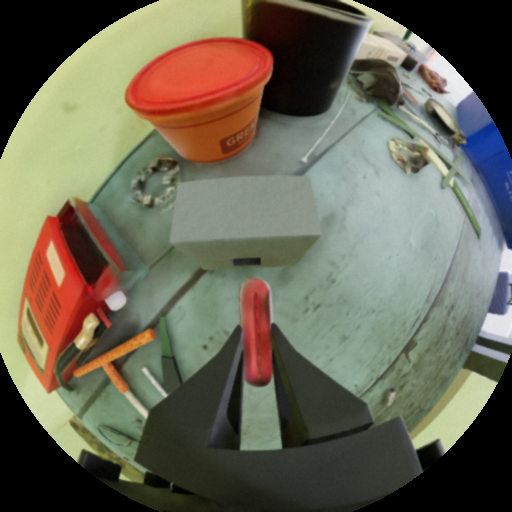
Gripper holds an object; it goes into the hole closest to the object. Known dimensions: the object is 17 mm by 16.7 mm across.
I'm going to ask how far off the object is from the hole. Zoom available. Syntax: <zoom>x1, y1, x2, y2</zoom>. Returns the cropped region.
<zoom>160, 230, 320, 390</zoom>
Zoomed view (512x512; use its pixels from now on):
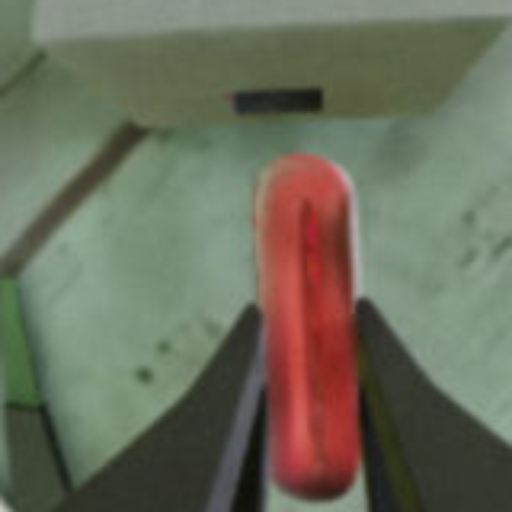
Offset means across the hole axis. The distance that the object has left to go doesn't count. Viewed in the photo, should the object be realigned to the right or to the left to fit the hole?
Left
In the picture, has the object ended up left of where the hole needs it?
No
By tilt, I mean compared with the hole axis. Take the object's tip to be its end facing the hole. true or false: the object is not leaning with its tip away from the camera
true
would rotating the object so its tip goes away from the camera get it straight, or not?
yes
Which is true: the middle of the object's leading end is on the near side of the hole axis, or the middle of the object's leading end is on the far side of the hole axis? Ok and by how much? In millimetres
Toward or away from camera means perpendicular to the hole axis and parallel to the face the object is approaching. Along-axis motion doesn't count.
Can't tell exactly from this view: probably between 7 mm to the near side and 4 mm to the far side. I'd look again from closer, or from another side.
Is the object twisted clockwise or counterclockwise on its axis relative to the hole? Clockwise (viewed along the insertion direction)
counterclockwise
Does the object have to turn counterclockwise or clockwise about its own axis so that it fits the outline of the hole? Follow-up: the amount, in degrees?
clockwise, 10°
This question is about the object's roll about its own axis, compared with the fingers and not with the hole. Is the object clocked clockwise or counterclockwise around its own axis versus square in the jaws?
counterclockwise
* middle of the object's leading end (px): (305, 156)
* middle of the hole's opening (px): (277, 102)
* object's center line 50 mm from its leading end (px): (315, 416)
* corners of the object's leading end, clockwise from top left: (269, 155), (325, 152), (337, 158), (288, 160)
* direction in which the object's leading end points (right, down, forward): [-0.04, -0.98, 0.19]
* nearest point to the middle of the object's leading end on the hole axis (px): (279, 156)
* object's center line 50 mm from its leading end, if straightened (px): (318, 423)
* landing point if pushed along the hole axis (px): (302, 103)
